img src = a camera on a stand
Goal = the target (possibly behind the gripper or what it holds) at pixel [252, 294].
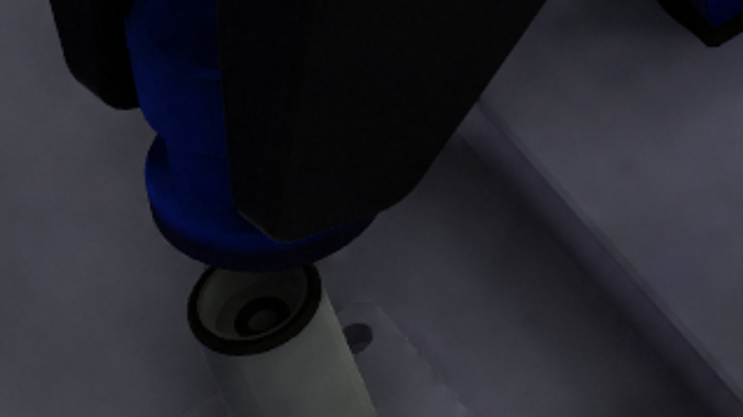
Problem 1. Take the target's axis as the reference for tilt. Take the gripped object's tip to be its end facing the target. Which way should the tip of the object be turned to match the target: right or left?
Right

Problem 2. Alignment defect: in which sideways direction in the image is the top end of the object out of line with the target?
Right

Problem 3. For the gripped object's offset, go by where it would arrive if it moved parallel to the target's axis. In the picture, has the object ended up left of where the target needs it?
No

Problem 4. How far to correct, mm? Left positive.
3 mm

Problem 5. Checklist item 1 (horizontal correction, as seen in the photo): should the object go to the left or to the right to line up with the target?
Left

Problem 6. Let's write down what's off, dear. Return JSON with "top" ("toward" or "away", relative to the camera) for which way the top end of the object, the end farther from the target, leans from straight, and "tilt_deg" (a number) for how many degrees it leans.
{"top": "away", "tilt_deg": 4}

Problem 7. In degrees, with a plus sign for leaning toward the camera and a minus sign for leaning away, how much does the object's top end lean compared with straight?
-4°

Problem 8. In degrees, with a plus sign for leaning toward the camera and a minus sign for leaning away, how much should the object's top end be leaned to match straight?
+4°

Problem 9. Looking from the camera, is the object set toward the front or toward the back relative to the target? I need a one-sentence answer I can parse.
It is set toward the back.
